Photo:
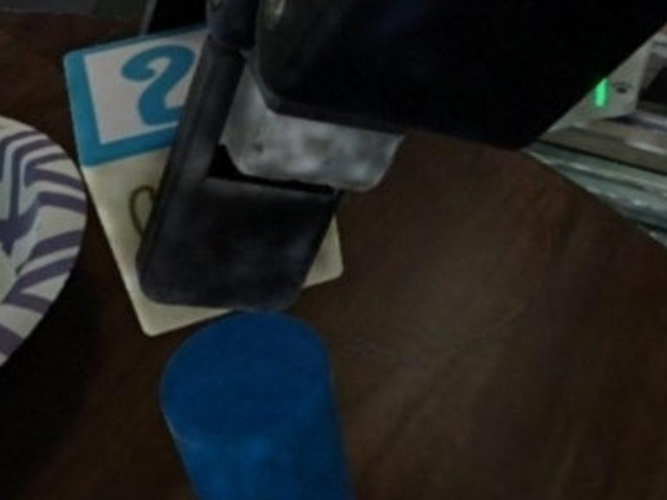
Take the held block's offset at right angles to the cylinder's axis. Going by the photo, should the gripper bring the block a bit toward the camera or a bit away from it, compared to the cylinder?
A bit toward the camera, 3.4 mm.
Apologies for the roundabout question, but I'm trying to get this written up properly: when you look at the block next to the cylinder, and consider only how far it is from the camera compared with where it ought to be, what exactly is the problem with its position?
It's too far from the camera
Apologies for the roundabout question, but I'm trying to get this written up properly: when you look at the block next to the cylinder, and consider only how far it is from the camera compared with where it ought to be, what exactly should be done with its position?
Move it closer to the camera
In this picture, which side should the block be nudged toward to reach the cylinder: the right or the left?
It should be nudged toward the left.
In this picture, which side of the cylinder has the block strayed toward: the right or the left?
It has strayed toward the right.
